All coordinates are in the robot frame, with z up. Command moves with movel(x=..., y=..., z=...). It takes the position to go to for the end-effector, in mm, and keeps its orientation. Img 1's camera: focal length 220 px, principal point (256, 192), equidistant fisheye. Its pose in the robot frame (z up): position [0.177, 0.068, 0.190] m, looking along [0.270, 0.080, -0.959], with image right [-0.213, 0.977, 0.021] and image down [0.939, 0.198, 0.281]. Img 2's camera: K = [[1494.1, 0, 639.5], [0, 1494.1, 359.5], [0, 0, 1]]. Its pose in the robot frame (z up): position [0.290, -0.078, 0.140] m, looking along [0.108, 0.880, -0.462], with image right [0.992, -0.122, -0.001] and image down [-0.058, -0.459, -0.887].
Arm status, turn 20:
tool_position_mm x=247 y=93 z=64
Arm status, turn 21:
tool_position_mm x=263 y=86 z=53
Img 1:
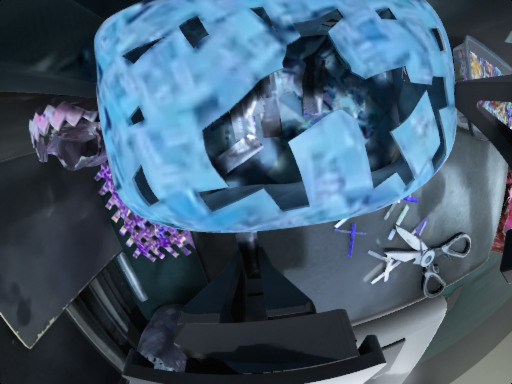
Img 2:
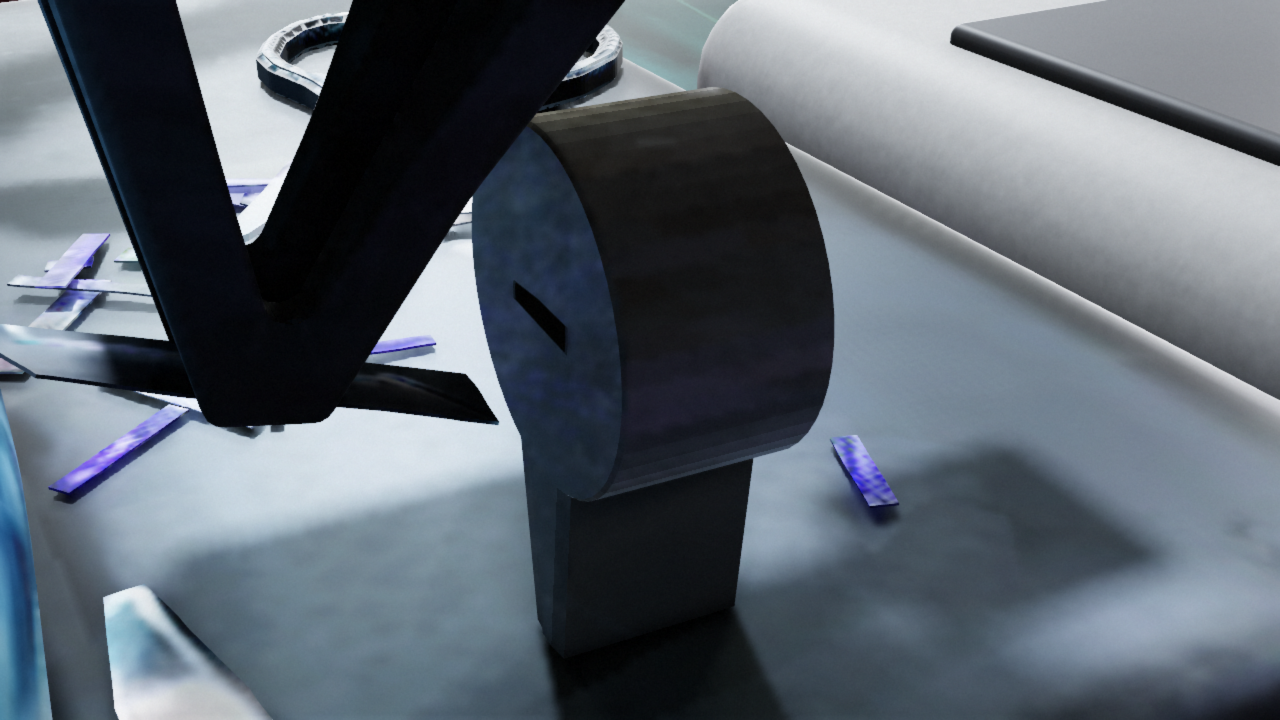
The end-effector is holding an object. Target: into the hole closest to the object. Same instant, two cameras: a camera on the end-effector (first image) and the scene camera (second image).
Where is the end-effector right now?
x=263 y=86 z=53
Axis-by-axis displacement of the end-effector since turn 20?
x=16 y=-7 z=-11
